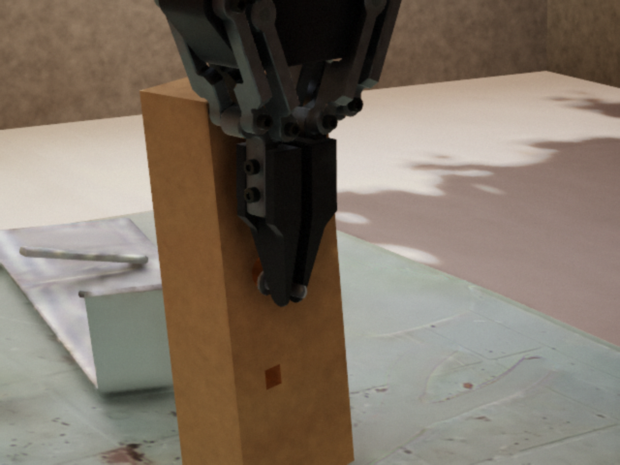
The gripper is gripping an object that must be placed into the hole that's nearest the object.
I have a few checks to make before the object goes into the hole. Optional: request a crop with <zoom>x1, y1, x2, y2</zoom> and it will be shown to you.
<zoom>200, 230, 310, 340</zoom>
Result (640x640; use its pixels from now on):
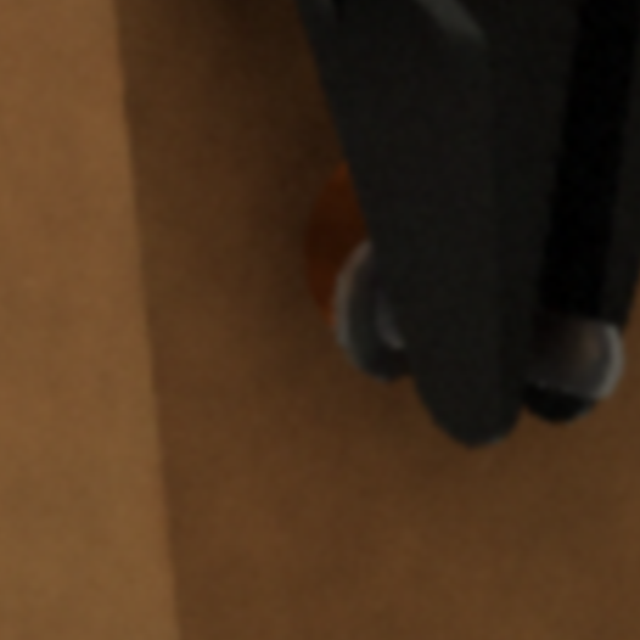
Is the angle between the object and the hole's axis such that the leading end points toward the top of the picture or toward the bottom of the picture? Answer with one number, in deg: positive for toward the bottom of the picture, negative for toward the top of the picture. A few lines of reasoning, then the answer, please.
Leading end at (368, 299)
10 mm back along its center line: (477, 330)
If it were straight, that would be at (478, 330)
The difference has a component of 0.1 px toward the top of the picture
At about 16.03 px/mm, that's 0.1 / 16.03 = 0.0 mm
Its tail end leans asin(0.0 / 10) = 0° that way
Answer: 0
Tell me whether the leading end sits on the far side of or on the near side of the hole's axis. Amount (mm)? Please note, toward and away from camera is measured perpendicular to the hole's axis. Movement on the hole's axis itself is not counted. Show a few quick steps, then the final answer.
Leading end at (368, 299), hole at (369, 243)
Gap along the axis ≈ 5.1 mm
Pushed straight in, it lands at (313, 284)
Its miss has a component of 43.5 px to the near side
Scale that way ≈ 11.1 px/mm
Offset = 43.5 / 11.1 = 3.9 mm
Answer: 3.9 mm to the near side
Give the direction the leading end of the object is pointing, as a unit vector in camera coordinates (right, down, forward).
[-0.70, -0.17, 0.69]
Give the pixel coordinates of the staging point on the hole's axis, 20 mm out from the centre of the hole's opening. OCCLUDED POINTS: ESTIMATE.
(589, 303)
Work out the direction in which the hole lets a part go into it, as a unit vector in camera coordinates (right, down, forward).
[-0.70, -0.17, 0.69]
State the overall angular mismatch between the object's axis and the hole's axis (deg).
0
